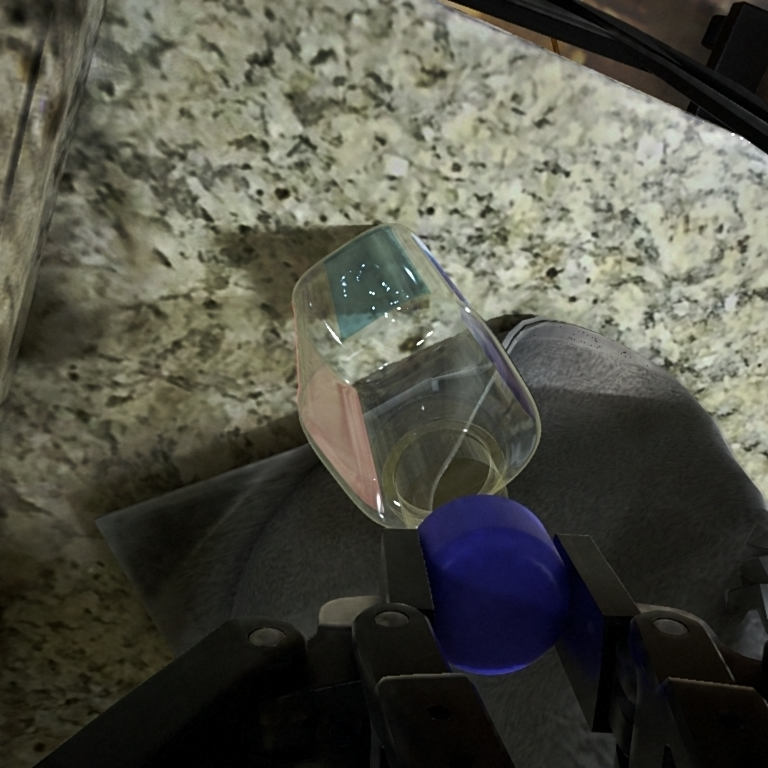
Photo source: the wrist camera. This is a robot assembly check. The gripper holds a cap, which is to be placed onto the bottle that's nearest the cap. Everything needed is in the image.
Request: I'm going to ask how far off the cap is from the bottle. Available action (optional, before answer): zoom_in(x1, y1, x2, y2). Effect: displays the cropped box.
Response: zoom_in(340, 420, 630, 710)
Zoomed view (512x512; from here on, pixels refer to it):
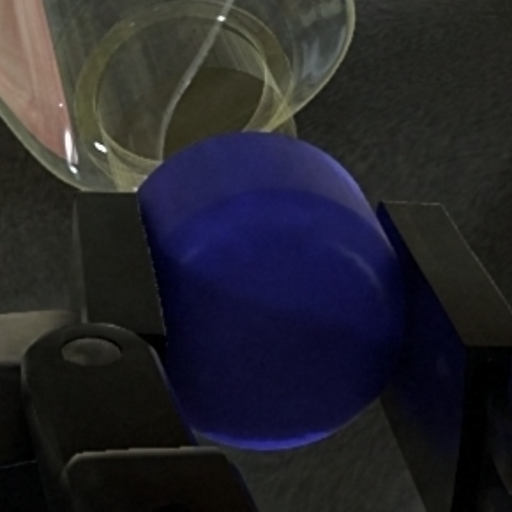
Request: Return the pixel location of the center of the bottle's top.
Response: (204, 152)
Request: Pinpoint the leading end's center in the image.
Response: (245, 253)
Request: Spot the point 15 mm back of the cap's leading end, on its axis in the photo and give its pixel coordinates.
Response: (268, 315)
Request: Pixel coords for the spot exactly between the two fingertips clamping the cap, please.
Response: (250, 273)
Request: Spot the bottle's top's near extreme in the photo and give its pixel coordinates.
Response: (174, 73)
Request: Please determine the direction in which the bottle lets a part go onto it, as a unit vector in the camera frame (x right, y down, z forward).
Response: [-0.11, -0.37, 0.92]
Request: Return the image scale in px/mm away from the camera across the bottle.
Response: 6.4
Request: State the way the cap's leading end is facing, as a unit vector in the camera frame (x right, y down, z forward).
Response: [-0.05, -0.24, 0.97]
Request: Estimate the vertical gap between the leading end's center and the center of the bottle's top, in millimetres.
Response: 22.9
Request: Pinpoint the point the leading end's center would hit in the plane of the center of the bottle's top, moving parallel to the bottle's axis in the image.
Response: (207, 154)
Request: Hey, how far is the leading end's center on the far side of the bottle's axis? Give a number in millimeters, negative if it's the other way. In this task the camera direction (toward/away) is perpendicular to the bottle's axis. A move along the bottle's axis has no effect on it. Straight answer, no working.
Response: 0.5
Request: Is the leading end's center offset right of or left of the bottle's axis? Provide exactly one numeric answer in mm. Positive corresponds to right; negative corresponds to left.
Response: 0.3
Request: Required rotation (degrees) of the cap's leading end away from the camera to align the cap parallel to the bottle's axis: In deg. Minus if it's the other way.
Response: -9
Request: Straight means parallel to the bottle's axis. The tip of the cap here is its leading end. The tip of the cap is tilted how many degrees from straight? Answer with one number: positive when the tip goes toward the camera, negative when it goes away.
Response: -9°
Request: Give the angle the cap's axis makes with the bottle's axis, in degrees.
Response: 9
